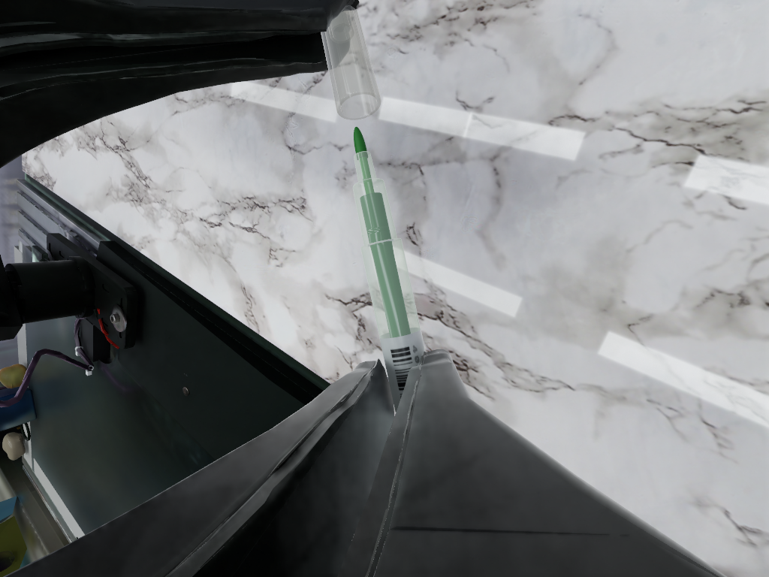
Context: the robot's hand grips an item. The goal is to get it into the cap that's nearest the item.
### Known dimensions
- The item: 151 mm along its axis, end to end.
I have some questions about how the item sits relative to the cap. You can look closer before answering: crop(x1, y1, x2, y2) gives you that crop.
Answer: crop(230, 50, 430, 250)
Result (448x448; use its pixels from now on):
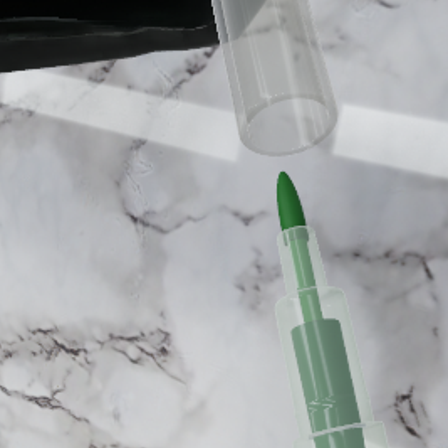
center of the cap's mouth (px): (289, 126)
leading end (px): (282, 171)
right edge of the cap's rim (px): (329, 115)
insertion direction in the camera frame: [-0.23, -0.97, 0.12]
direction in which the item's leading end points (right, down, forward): [-0.21, -0.98, -0.04]
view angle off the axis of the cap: 57.7°
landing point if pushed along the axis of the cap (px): (272, 130)
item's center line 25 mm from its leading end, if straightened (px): (337, 404)
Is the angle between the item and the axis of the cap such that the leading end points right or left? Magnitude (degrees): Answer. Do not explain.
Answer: right, 1.4°
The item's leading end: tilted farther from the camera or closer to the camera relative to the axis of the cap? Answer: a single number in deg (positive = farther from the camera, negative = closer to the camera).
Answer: -8.8
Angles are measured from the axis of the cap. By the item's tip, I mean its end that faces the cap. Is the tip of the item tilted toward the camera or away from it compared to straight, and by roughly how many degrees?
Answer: Toward the camera, 8.8°
